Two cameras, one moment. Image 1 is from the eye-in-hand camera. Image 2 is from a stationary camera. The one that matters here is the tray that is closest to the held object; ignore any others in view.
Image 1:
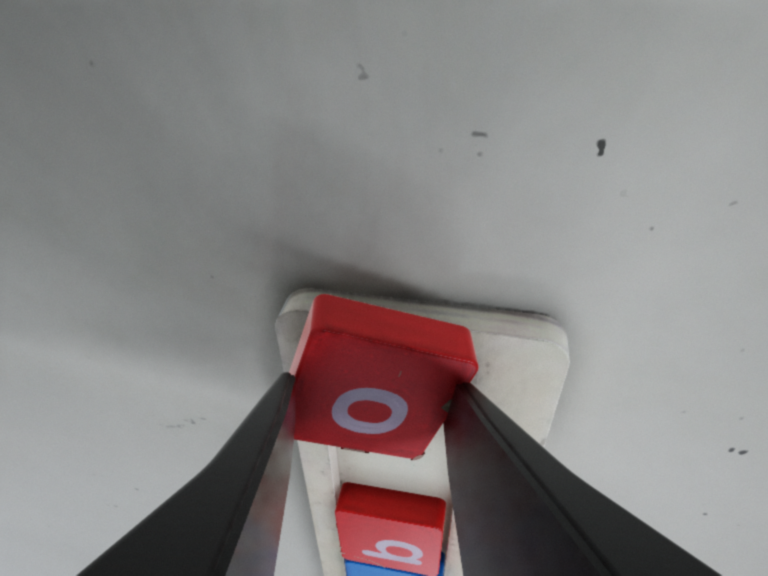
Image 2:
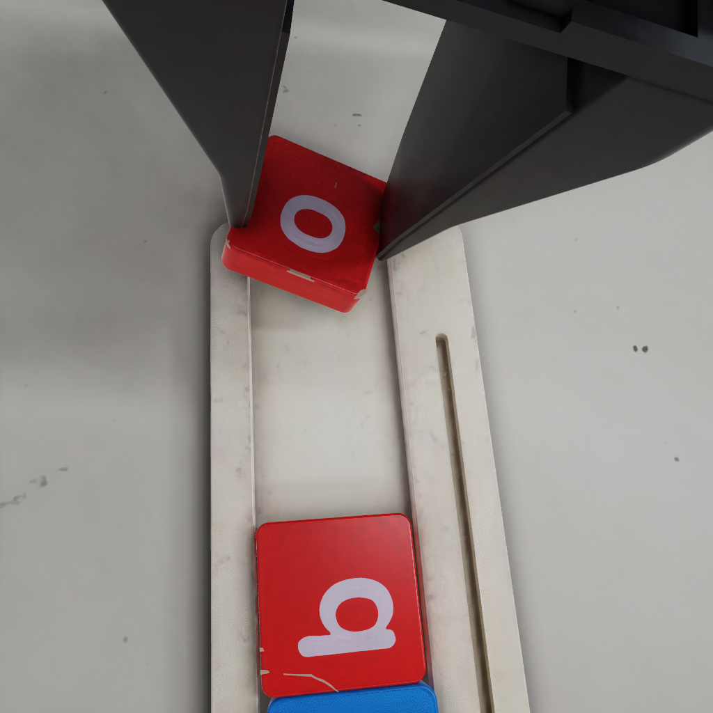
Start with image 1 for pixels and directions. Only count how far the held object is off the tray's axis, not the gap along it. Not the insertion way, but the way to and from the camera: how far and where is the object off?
30.8 mm too close to the camera
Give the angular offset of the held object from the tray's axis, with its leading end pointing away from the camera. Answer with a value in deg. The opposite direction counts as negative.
3
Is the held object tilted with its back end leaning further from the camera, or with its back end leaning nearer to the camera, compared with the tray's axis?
Nearer
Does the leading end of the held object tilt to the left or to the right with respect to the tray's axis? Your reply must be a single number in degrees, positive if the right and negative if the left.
-13
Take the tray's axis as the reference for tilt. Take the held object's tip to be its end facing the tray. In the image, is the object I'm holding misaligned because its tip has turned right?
No
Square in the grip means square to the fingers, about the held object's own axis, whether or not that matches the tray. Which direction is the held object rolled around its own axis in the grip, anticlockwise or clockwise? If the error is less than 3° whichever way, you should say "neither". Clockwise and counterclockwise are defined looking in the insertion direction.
Clockwise
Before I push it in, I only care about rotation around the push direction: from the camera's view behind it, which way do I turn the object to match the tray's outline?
Counterclockwise
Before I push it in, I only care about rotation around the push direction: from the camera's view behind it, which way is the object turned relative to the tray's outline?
Clockwise
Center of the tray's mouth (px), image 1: (392, 438)
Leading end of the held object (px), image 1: (372, 366)
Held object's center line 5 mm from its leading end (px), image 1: (372, 385)
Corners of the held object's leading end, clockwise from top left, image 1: (316, 290), (475, 327), (415, 425), (279, 400)
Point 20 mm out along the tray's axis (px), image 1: (376, 514)
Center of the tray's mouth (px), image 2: (326, 371)
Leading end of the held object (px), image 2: (305, 234)
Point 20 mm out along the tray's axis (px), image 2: (330, 340)
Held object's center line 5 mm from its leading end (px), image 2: (311, 223)
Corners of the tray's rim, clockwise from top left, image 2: (246, 236), (388, 233), (417, 523), (253, 535)
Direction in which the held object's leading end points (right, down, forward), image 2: [-0.30, 0.34, 0.89]
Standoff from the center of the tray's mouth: 5.5 mm
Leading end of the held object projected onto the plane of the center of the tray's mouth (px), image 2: (305, 246)
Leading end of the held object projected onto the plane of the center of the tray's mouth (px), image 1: (377, 347)
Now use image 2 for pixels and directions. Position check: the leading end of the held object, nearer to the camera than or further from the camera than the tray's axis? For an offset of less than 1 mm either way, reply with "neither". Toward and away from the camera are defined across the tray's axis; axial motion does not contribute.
Further
